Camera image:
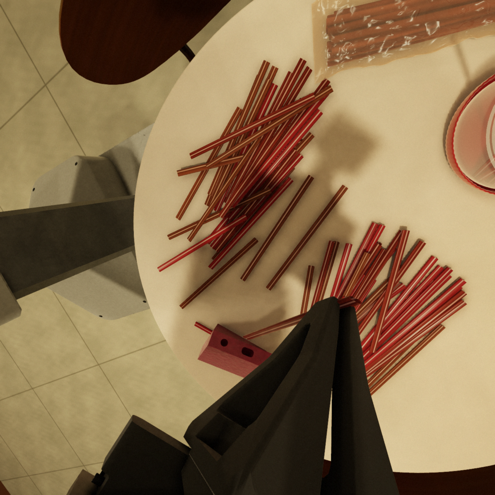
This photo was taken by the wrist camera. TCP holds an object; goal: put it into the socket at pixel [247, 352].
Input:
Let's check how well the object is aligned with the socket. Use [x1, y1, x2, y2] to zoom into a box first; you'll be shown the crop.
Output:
[190, 290, 290, 390]
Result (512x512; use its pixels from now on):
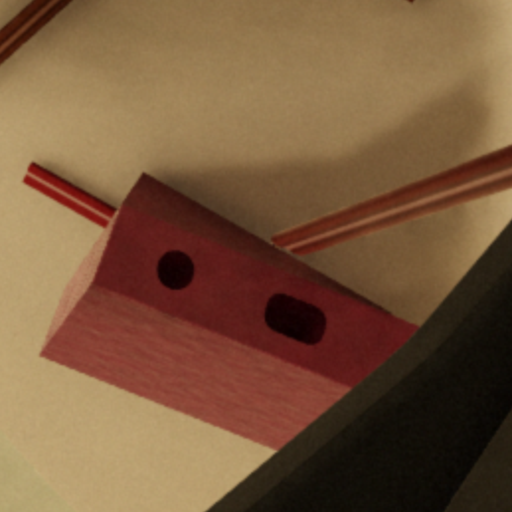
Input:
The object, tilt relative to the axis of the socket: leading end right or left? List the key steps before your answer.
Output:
Leading end at (288, 244)
50 mm back along its center line: (425, 197)
If it were straight, that would be at (405, 136)
The difference has a component of 19.2 px right
At about 7.5 px/mm, that's 19.2 / 7.5 = 2.6 mm
Its tail end leans asin(2.6 / 50) = 3° that way, so its leading end points left
Answer: left
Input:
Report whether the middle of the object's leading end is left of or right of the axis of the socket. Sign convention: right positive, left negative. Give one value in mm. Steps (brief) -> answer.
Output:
Leading end at (288, 244), socket at (295, 318)
Gap along the axis ≈ 22.7 mm
Pushed straight in, it lands at (248, 281)
Its miss has a component of 47.4 px left
Scale that way ≈ 5.76 px/mm
Offset = 47.4 / 5.76 = 8.2 mm
Answer: -8.2
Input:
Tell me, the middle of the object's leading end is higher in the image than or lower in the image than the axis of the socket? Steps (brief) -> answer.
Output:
Leading end at (288, 244), socket at (295, 318)
Gap along the axis ≈ 22.7 mm
Pushed straight in, it lands at (248, 281)
Its miss has a component of 33.4 px up in the image
Scale that way ≈ 6.23 px/mm
Offset = 33.4 / 6.23 = 5.4 mm
Answer: higher
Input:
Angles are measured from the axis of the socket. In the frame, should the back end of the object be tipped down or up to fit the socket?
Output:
up
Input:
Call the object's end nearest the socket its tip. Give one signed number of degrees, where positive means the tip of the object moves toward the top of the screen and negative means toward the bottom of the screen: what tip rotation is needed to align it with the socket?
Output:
-8
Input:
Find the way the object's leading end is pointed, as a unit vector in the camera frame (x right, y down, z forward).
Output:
[-0.34, 0.40, 0.85]
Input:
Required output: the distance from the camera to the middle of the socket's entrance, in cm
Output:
25.0 cm
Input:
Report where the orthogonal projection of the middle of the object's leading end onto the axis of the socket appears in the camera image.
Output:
(339, 284)
